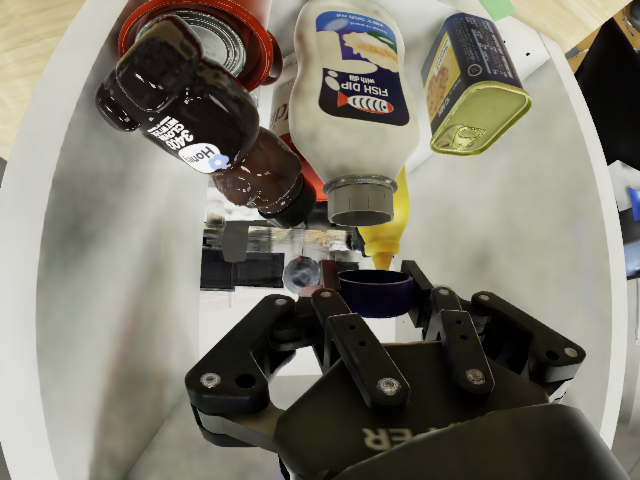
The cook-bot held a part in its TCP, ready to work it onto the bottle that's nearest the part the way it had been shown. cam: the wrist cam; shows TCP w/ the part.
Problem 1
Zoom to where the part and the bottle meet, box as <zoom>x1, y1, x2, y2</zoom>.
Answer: <zoom>310, 210, 470, 370</zoom>
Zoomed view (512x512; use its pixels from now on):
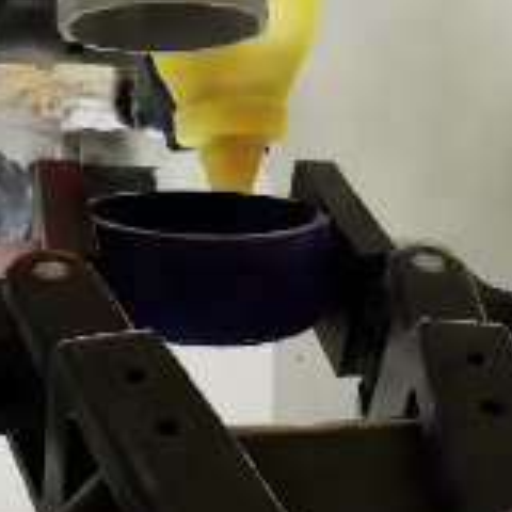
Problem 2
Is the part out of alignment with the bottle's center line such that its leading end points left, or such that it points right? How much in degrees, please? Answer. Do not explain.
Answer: Right, 3°
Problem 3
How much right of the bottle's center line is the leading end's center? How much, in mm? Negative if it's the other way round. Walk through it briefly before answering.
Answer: Leading end at (203, 208), bottle at (163, 30)
Gap along the axis ≈ 29.4 mm
Pushed straight on, it lands at (199, 29)
Its miss has a component of 35.4 px right
Scale that way ≈ 6.05 px/mm
Offset = 35.4 / 6.05 = 5.9 mm
Answer: +5.9
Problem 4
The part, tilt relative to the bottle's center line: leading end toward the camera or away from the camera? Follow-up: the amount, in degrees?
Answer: Toward, 15°
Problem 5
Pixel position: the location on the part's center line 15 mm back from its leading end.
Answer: (198, 298)
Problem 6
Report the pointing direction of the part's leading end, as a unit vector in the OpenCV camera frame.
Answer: [0.02, -1.00, -0.08]
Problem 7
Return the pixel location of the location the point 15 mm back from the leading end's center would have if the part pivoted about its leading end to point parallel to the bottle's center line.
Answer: (203, 302)
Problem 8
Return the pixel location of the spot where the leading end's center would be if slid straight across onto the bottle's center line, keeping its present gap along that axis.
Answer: (166, 209)
